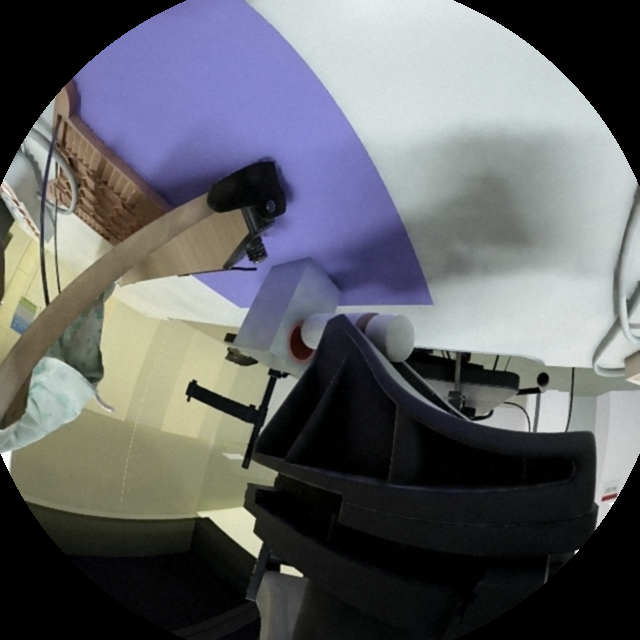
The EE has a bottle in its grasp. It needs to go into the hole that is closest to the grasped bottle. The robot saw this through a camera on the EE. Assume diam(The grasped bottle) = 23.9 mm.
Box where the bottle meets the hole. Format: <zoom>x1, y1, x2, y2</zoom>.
<zoom>240, 250, 430, 440</zoom>
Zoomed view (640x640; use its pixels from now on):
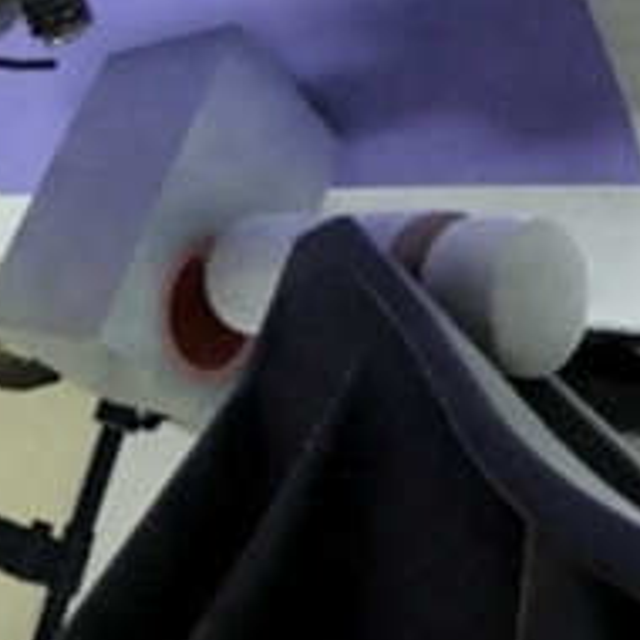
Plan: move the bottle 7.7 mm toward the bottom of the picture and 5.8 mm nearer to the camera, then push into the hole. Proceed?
Not yet. Swing the bottle's tail end 19 degrees further from the camera, pivoting on its leading end. Then make that move, and guide it straight in.
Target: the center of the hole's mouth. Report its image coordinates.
(213, 309)
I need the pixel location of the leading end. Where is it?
(249, 274)
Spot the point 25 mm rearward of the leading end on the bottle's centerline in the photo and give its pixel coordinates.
(317, 280)
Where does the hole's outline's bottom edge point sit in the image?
(209, 370)
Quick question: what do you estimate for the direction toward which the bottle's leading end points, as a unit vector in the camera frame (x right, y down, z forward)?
[-0.51, 0.00, 0.86]
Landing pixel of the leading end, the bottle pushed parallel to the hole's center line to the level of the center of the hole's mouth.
(234, 273)
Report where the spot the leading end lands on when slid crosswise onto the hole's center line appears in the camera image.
(228, 311)
